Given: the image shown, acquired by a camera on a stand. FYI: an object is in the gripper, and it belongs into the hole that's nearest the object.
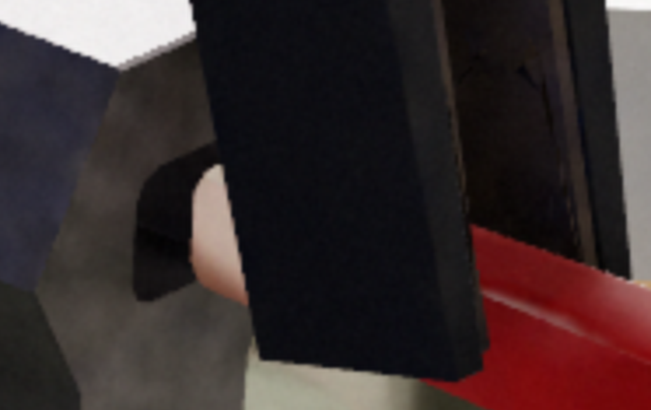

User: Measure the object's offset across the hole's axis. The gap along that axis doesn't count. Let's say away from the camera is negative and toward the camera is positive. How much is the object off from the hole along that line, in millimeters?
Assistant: -1.7 mm
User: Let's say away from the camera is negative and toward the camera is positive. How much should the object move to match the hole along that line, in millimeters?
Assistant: +1.7 mm
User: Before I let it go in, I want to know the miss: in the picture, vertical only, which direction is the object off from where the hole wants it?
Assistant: Up
